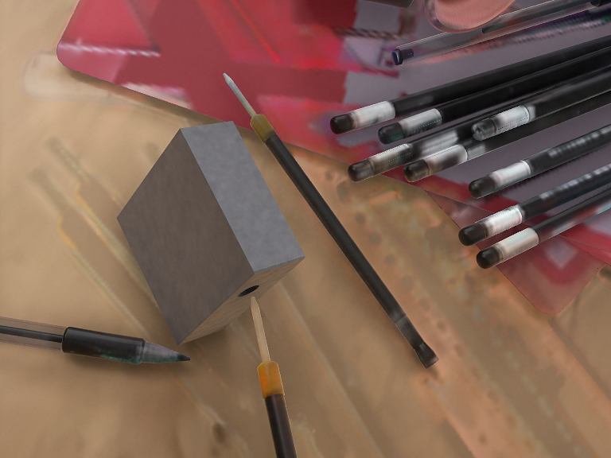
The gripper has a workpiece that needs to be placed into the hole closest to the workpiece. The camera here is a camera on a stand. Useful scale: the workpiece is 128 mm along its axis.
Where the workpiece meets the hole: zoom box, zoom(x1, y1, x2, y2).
zoom(210, 270, 320, 380)
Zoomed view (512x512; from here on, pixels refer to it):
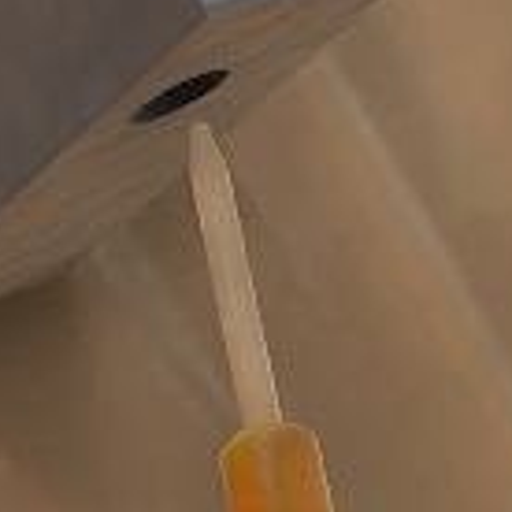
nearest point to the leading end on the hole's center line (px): (195, 127)
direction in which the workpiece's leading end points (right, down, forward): [-0.22, -0.89, 0.40]
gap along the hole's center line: 2.2 mm
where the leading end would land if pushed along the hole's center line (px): (183, 93)
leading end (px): (198, 124)
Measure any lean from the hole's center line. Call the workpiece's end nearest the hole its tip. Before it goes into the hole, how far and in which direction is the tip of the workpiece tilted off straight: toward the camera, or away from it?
9° away from the camera
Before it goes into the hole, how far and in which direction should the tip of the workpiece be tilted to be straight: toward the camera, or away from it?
9° toward the camera
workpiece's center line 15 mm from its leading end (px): (246, 350)
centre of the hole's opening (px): (180, 96)
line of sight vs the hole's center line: 78°
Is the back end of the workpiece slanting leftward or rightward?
It slants leftward.
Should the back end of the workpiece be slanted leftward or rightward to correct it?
It should be slanted rightward.
